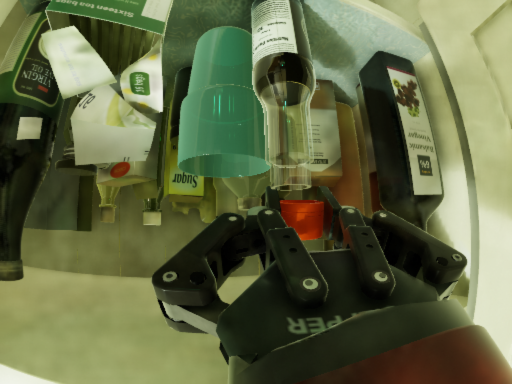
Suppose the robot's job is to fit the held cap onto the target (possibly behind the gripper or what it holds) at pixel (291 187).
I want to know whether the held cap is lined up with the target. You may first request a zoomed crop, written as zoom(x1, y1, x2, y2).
zoom(230, 170, 330, 270)
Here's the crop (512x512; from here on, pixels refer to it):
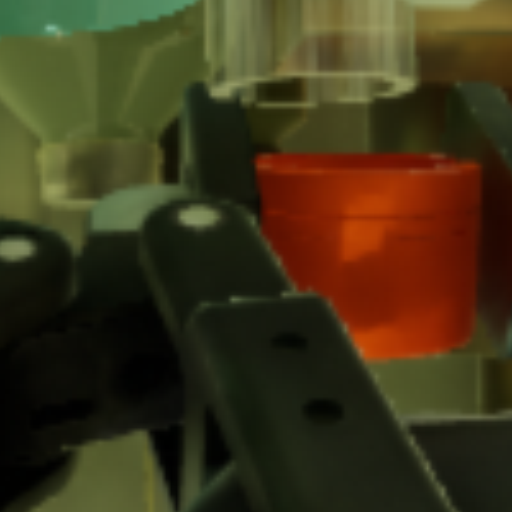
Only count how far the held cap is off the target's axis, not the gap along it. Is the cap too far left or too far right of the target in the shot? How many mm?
Right, 5.2 mm
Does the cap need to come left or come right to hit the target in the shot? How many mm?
Left, 5.2 mm
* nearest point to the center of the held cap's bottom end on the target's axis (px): (315, 158)
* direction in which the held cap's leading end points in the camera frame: [0.00, -1.00, -0.04]
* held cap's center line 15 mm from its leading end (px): (355, 277)
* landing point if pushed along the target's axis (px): (354, 95)
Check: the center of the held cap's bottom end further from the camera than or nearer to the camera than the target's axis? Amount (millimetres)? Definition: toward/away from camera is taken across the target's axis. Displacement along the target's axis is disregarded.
Hard to tell from this view: somewhere between 0.0 mm and 18.0 mm further. A closer look or another angle would help.
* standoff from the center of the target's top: 8.5 mm
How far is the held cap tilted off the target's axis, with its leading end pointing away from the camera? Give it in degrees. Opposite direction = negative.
-10
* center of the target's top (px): (312, 90)
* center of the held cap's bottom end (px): (357, 161)
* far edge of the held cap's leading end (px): (355, 152)
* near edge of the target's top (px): (309, 72)
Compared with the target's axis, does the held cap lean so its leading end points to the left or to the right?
right
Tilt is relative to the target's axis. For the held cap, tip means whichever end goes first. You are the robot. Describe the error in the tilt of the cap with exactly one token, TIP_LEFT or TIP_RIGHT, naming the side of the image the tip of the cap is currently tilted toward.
TIP_RIGHT
